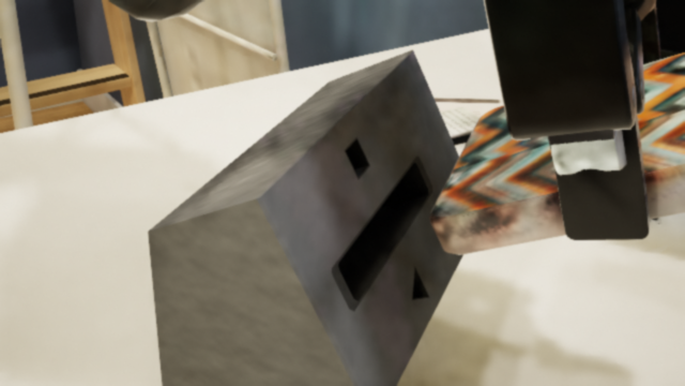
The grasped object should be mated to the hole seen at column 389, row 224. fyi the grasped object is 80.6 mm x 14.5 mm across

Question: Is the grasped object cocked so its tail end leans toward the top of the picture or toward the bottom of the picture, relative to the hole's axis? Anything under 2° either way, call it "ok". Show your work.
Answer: Leading end at (462, 178)
50 mm back along its center line: (603, 143)
If it were straight, that would be at (603, 140)
The difference has a component of 3.4 px toward the bottom of the picture
At about 3.12 px/mm, that's 3.4 / 3.12 = 1.1 mm
Its tail end leans asin(1.1 / 50) = 1° that way, so its leading end points toward the top of the picture
=> ok

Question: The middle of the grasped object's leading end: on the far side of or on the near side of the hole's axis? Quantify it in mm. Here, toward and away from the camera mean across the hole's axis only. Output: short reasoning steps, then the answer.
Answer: Leading end at (462, 178), hole at (389, 224)
Gap along the axis ≈ 29.9 mm
Pushed straight in, it lands at (390, 197)
Its miss has a component of 8.5 px to the far side
Scale that way ≈ 1.28 px/mm
Offset = 8.5 / 1.28 = 6.6 mm
=> Far side, 6.6 mm

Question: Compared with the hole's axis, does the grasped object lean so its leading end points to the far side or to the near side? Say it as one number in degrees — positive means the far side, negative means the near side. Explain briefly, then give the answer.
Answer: Leading end at (462, 178)
50 mm back along its center line: (603, 143)
If it were straight, that would be at (603, 140)
The difference has a component of 0.4 px to the near side
At about 0.72 px/mm, that's 0.4 / 0.72 = 0.6 mm
Its tail end leans asin(0.6 / 50) = 1° that way, so its leading end points to the far side
=> 1

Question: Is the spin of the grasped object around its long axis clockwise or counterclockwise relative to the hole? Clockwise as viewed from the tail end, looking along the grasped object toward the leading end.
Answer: Counterclockwise
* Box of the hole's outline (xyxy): [337, 160, 429, 304]
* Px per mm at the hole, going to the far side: 1.3
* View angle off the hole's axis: 61°
